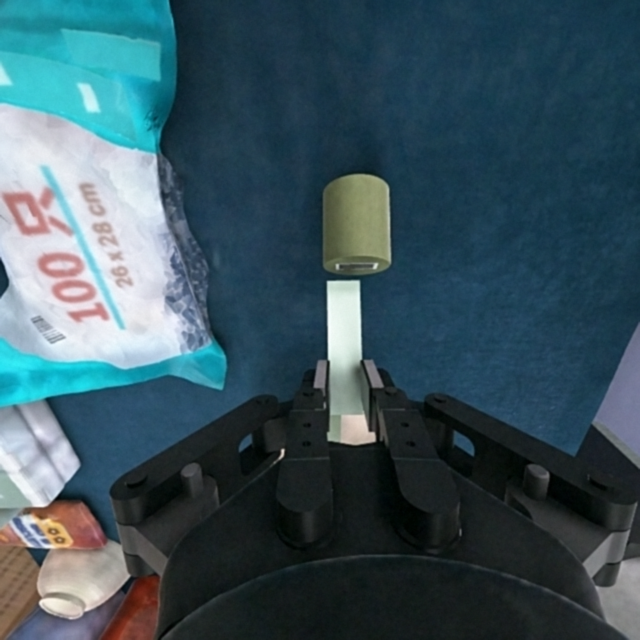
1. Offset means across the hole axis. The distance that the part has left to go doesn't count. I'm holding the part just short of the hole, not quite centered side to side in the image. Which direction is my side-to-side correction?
Rightward.
